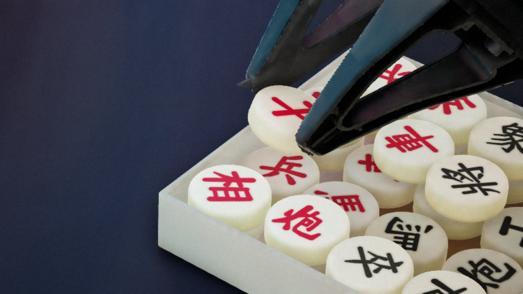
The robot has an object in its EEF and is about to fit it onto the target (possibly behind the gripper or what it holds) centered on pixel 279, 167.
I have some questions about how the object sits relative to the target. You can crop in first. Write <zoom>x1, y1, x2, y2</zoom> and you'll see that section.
<zoom>210, 90, 350, 230</zoom>
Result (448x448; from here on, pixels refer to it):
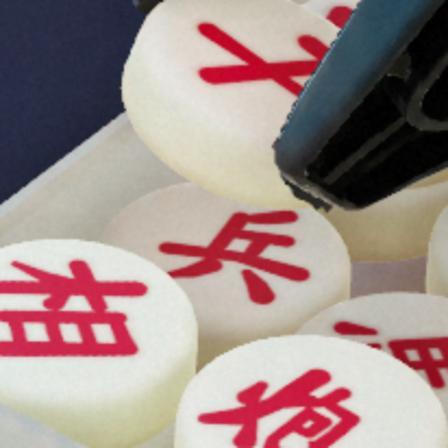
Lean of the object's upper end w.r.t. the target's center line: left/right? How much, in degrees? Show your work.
Lower end at (240,130)
10 mm back along its center line: (273,55)
If it were straight, that would be at (245,50)
The difference has a component of 28.3 px right
At about 9.96 px/mm, that's 28.3 / 9.96 = 2.8 mm
Its upper end leans asin(2.8 / 10) = 16° that way, so its lower end points left
Final answer: right, 16°
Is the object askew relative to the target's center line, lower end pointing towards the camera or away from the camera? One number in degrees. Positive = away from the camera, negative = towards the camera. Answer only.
0
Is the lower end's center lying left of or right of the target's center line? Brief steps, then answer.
Lower end at (240,130), target at (224,249)
Gap along the axis ≈ 17.2 mm
Pushed straight on, it lands at (231,264)
Its miss has a component of 8.4 px right
Scale that way ≈ 9.68 px/mm
Offset = 8.4 / 9.68 = 0.9 mm
Final answer: right
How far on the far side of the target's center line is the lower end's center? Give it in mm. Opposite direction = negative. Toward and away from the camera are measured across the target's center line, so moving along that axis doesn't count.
-2.5
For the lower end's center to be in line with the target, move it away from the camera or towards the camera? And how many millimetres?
away, 2.5 mm
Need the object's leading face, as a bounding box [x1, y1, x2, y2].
[117, 45, 361, 217]
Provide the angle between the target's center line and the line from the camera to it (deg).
53°
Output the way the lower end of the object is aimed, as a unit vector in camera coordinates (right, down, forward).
[-0.32, 0.74, 0.58]
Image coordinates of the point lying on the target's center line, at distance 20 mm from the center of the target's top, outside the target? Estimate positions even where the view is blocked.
(233,93)
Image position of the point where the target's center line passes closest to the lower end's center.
(232,115)
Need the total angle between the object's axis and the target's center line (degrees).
16°
